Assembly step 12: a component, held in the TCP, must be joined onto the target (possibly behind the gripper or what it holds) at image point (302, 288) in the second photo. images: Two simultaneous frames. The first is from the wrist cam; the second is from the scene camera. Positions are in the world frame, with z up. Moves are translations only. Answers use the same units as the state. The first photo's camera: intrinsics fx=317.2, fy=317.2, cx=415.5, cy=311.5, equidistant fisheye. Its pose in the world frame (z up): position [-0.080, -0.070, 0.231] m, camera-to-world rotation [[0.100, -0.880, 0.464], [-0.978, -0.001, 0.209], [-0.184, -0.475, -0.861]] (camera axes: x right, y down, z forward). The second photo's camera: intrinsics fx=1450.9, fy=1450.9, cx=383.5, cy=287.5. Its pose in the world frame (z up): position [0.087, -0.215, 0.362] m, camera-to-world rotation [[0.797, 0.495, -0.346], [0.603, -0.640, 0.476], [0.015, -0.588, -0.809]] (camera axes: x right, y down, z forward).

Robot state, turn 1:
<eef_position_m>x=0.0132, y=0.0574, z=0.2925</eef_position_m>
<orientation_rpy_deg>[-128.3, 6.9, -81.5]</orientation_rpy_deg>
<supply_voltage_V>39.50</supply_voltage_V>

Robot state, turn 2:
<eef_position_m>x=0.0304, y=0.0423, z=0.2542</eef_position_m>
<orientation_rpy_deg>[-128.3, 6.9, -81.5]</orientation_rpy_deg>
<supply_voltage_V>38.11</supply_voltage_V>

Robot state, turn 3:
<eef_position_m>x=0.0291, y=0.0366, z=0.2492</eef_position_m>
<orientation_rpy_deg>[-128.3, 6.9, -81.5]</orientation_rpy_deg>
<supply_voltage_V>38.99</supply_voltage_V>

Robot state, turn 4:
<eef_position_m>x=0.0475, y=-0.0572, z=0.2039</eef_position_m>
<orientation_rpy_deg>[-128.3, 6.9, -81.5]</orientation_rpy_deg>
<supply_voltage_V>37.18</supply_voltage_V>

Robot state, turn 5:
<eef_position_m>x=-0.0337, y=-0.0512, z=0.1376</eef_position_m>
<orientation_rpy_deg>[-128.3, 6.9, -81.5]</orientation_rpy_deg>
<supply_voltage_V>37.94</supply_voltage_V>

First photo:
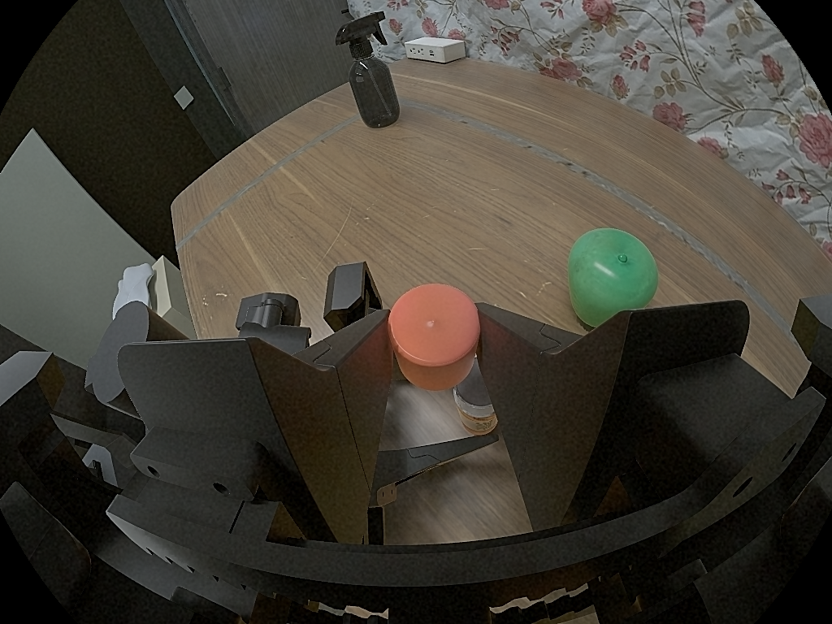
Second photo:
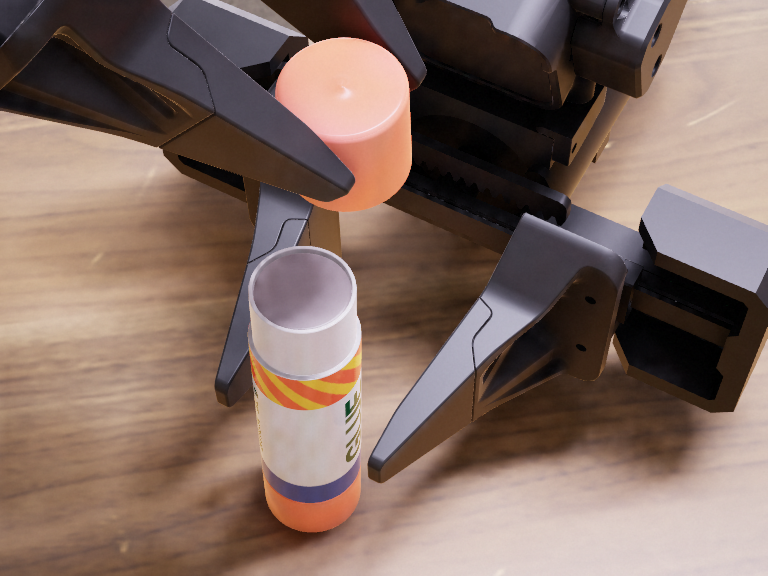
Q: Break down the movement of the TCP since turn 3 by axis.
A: x=-0.0628, y=-0.0878, z=-0.1116
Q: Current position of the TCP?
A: x=-0.0337, y=-0.0512, z=0.1376
